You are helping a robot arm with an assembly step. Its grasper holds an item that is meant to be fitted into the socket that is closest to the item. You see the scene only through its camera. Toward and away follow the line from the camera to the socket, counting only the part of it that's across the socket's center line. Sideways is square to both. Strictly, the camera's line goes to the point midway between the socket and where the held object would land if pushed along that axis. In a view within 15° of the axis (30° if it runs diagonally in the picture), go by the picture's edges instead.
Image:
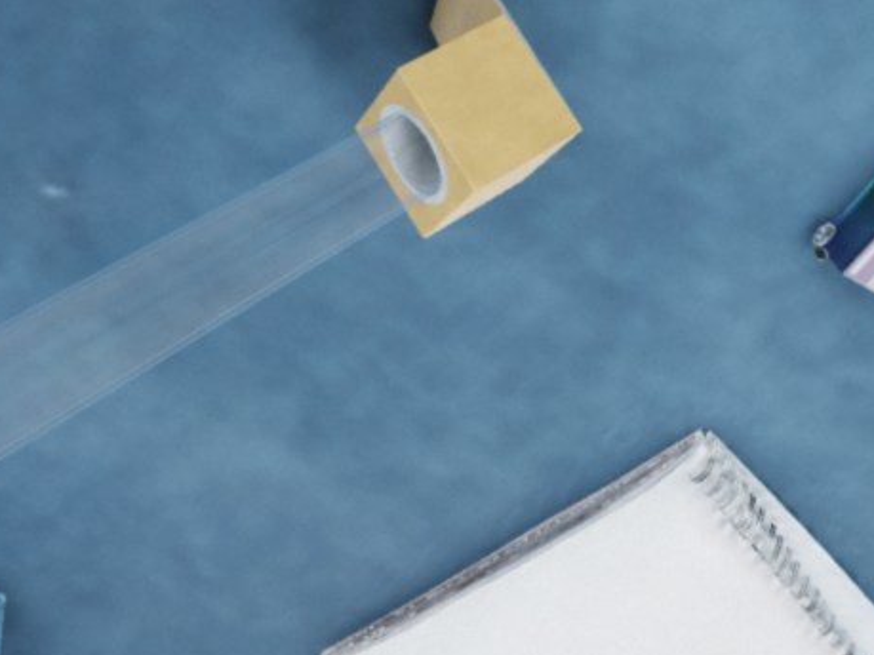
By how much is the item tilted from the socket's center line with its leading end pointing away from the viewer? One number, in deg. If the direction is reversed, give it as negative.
14
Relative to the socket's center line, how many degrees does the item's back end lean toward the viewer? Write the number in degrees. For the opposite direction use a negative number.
14
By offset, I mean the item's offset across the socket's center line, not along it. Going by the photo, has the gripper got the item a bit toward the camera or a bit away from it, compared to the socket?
A bit toward the camera, 11.1 mm.
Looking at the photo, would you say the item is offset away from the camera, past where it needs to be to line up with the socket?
No
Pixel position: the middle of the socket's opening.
x=412, y=154
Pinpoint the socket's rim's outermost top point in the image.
x=390, y=114
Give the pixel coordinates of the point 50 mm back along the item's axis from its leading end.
x=249, y=247
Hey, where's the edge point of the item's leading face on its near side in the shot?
x=445, y=135
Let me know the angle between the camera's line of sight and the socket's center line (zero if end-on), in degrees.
64 deg
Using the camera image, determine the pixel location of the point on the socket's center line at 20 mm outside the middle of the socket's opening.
x=341, y=193
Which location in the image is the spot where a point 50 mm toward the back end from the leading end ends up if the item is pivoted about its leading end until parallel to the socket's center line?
x=226, y=256
